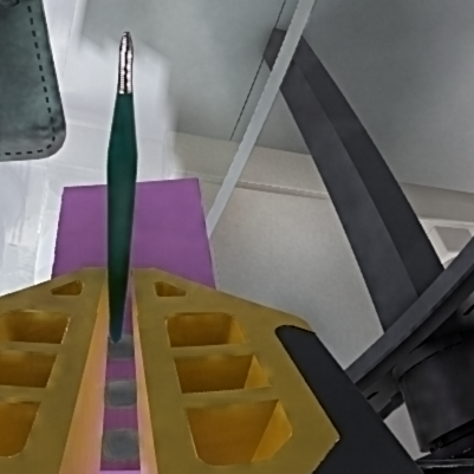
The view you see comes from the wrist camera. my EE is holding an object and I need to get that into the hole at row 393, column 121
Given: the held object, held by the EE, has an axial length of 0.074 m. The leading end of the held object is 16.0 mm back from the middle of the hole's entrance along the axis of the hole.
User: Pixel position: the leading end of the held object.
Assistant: (115, 341)
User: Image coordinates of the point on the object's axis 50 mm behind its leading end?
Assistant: (122, 171)
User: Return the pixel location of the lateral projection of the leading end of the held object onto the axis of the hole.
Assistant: (114, 366)
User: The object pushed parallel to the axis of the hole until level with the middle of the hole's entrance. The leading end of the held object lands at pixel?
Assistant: (121, 370)
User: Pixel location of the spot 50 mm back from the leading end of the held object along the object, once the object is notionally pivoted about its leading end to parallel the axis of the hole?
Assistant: (82, 186)
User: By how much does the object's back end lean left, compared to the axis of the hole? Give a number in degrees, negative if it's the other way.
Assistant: -8
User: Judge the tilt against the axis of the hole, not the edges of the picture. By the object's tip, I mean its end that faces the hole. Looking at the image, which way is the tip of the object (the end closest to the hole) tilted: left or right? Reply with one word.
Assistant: left
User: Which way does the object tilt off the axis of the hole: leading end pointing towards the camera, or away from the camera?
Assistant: Towards
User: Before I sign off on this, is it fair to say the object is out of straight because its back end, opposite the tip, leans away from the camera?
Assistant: Yes
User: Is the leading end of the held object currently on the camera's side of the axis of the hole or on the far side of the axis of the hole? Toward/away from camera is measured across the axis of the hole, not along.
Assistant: Far side
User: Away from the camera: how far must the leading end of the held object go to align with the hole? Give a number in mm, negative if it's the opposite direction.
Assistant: -6.4
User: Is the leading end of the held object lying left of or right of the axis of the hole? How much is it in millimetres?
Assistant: Right, 1.5 mm
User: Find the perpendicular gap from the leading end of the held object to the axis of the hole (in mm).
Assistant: 6.6 mm
